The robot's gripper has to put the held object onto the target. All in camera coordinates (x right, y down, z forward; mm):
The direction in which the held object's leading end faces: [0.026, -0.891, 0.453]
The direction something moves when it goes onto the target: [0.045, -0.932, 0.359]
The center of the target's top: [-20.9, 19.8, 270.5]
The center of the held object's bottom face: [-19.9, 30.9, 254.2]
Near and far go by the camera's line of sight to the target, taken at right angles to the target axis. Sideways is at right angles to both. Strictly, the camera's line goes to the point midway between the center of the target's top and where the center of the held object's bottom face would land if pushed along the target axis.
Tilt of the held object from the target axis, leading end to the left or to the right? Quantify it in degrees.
1° left
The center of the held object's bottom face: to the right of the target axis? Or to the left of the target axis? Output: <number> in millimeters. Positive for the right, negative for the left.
+0.6
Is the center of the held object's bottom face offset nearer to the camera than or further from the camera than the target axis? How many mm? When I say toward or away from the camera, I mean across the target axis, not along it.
11.4 mm nearer
